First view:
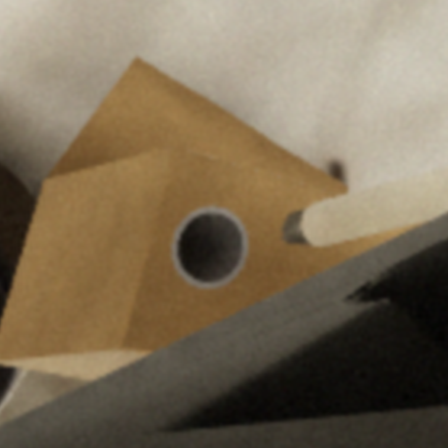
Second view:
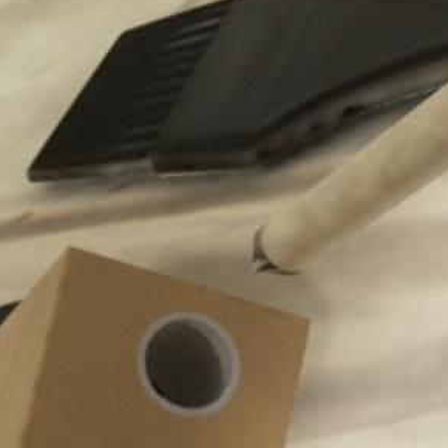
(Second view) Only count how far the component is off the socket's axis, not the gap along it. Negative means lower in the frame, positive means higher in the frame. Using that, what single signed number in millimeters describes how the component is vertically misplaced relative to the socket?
+3.4 mm
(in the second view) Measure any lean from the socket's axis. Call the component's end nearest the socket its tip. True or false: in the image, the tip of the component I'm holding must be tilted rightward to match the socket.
True
